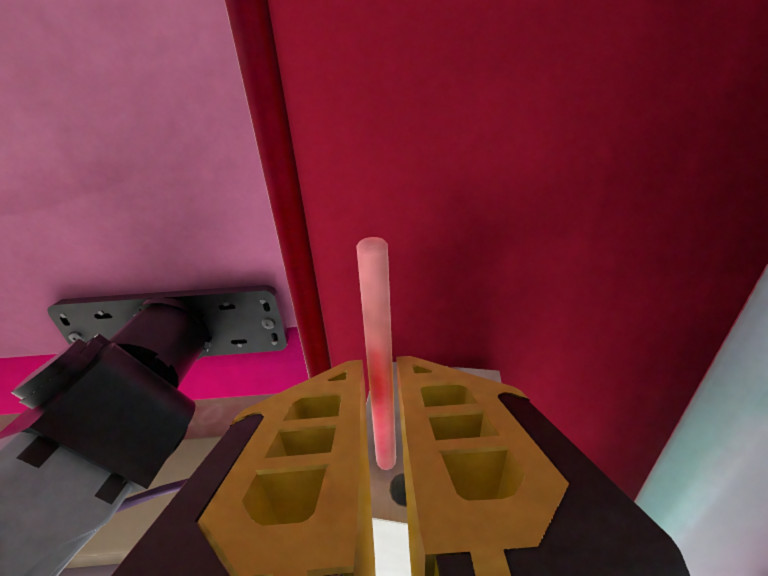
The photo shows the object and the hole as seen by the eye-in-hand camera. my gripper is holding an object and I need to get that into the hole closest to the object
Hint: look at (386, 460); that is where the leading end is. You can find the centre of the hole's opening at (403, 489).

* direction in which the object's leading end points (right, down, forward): [0.04, 0.86, 0.50]
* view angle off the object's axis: 32 degrees
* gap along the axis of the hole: 4 mm
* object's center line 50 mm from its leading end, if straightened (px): (377, 350)
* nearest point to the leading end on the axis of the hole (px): (403, 482)
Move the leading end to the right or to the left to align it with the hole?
right
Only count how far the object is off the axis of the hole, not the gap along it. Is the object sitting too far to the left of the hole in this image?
Yes
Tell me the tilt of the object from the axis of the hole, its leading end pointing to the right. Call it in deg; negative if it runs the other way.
0
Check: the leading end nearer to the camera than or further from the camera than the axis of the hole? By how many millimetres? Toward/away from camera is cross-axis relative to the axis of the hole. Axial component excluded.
further, 8 mm
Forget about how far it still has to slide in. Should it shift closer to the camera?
Yes
